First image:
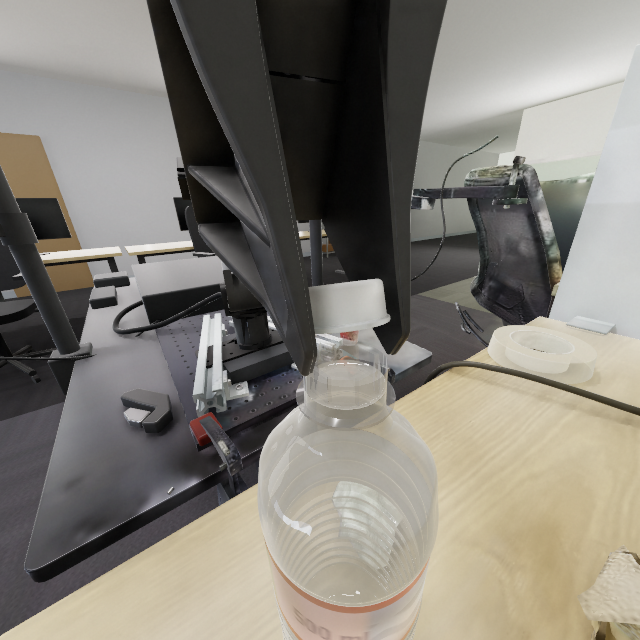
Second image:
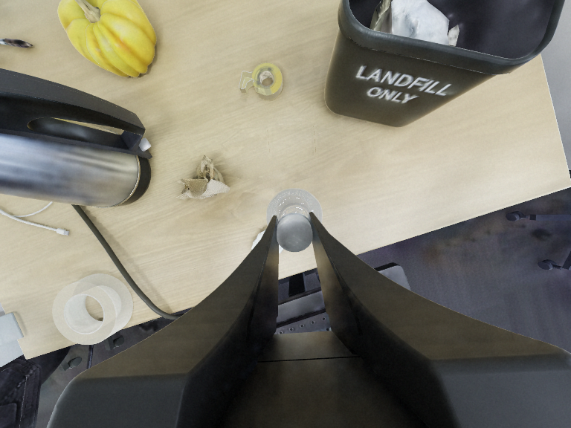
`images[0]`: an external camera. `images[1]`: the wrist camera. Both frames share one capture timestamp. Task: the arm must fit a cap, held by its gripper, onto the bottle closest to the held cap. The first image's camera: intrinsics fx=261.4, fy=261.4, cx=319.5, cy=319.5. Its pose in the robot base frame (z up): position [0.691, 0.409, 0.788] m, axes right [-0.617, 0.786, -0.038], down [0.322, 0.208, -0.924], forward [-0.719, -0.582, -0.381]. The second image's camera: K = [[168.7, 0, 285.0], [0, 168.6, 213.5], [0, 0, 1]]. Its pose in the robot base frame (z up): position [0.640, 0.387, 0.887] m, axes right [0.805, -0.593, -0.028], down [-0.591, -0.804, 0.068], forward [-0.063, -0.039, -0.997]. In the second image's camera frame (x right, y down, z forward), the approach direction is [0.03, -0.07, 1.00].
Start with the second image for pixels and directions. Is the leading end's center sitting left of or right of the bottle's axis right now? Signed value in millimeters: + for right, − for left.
-1.3
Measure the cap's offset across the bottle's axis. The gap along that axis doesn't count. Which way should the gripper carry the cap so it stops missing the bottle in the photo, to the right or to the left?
It should carry it to the right.
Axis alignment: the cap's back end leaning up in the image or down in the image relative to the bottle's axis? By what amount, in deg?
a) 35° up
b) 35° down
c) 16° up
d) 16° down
d
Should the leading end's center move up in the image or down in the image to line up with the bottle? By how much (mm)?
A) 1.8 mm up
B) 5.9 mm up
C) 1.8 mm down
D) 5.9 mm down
B
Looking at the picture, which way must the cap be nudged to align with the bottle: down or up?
Up
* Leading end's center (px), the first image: [341, 324]
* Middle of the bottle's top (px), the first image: [344, 359]
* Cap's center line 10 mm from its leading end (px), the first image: [338, 291]
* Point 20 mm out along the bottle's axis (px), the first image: [344, 295]
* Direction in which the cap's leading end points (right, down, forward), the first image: [0.12, 0.98, 0.12]
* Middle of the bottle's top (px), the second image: [295, 221]
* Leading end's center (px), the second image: [294, 229]
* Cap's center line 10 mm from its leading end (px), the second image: [294, 235]
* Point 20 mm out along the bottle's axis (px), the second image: [296, 224]
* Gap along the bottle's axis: 8.9 mm
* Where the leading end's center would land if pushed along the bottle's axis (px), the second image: [293, 228]
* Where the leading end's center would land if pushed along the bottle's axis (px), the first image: [342, 349]
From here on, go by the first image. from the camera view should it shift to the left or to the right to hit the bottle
to the right
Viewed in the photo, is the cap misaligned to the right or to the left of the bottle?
Left
